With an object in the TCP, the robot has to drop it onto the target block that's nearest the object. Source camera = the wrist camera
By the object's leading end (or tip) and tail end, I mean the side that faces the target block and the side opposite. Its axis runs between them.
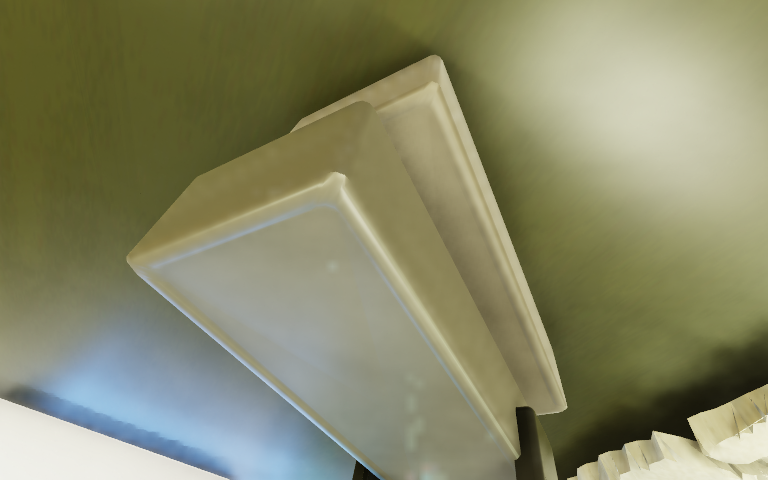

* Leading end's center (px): (402, 324)
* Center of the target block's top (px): (445, 310)
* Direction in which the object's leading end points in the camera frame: [0.11, -0.65, 0.76]
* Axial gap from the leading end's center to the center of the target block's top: 7.5 mm
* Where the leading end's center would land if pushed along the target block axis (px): (404, 306)

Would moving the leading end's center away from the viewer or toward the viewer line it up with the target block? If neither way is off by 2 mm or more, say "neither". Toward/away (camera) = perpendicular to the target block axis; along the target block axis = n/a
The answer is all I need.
neither

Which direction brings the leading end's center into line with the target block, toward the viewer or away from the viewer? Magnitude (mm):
0.5 mm away

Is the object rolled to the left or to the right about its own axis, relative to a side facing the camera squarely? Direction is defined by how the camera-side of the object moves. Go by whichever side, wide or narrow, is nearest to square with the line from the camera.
Left

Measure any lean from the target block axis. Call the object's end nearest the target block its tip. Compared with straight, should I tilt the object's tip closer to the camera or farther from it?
Farther from the camera.
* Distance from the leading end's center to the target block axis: 12.6 mm
